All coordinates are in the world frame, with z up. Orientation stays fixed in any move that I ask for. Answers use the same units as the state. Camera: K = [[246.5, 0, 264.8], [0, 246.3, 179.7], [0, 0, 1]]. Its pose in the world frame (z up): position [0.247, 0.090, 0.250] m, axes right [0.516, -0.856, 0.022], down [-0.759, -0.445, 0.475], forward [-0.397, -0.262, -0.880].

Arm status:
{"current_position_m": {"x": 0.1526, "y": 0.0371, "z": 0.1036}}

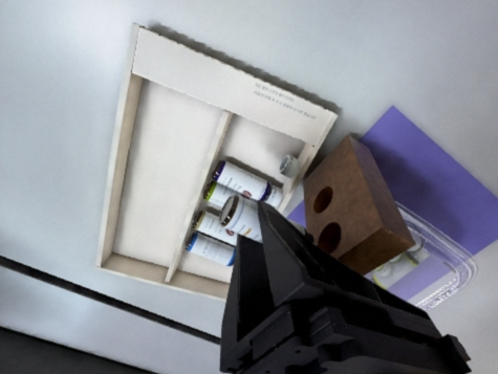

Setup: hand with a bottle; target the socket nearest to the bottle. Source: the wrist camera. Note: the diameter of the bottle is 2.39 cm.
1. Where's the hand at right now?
{"x": 0.1526, "y": 0.0371, "z": 0.1036}

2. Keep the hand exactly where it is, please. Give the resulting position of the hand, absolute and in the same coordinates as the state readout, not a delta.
{"x": 0.1526, "y": 0.0371, "z": 0.1036}
